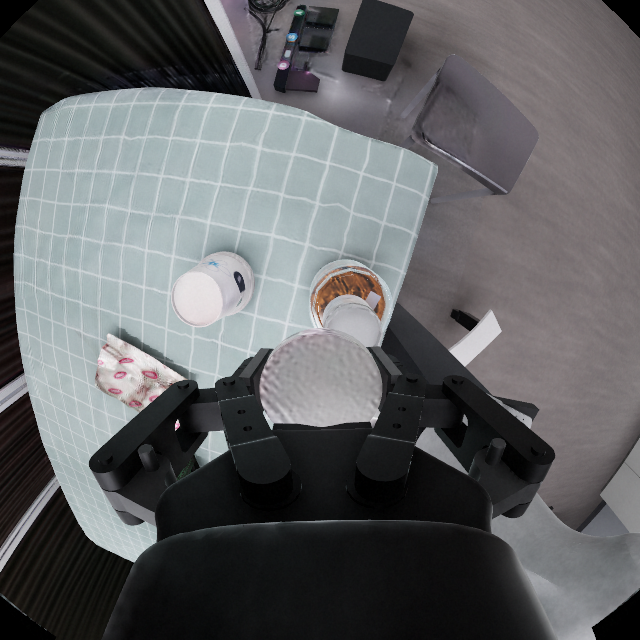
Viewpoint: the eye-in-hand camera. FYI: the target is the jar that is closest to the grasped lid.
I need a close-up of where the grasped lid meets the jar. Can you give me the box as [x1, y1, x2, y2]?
[220, 220, 440, 440]
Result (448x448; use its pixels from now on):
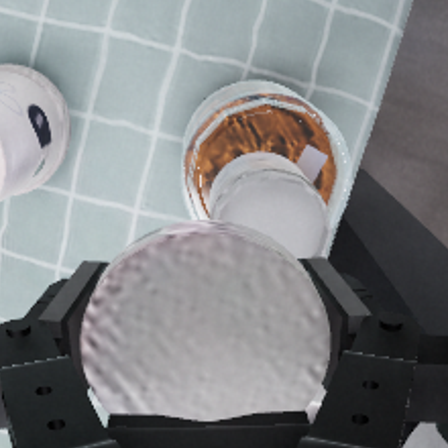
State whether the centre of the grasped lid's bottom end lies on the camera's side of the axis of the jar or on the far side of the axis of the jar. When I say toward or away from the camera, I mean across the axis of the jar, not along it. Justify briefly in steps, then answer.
Leading end at (205, 333), jar at (272, 234)
Gap along the axis ≈ 101.1 mm
Pushed straight on, it lands at (198, 201)
Its miss has a component of 48.3 px towards the camera
Scale that way ≈ 2.4 px/mm
Offset = 48.3 / 2.4 = 20.1 mm
So: camera's side
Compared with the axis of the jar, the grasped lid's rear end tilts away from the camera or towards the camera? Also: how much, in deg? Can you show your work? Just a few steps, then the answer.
If it were straight, the grasped lid would be seen about 30° from end-on
It's seen about 25° from end-on
Its rear end leans 30 - 25 = 5° towards the camera, so its leading end points away from the camera
So: towards, 5°
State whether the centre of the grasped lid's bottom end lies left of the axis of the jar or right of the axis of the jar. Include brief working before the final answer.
Leading end at (205, 333), jar at (272, 234)
Gap along the axis ≈ 101.1 mm
Pushed straight on, it lands at (198, 201)
Its miss has a component of 64.4 px left
Scale that way ≈ 2.55 px/mm
Offset = 64.4 / 2.55 = 25.3 mm
So: left
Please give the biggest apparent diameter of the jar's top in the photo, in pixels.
121 px
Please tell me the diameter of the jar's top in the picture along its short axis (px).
111 px
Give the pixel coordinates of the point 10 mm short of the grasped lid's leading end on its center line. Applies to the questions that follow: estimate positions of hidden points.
(205, 353)
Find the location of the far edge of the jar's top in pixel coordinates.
(282, 288)
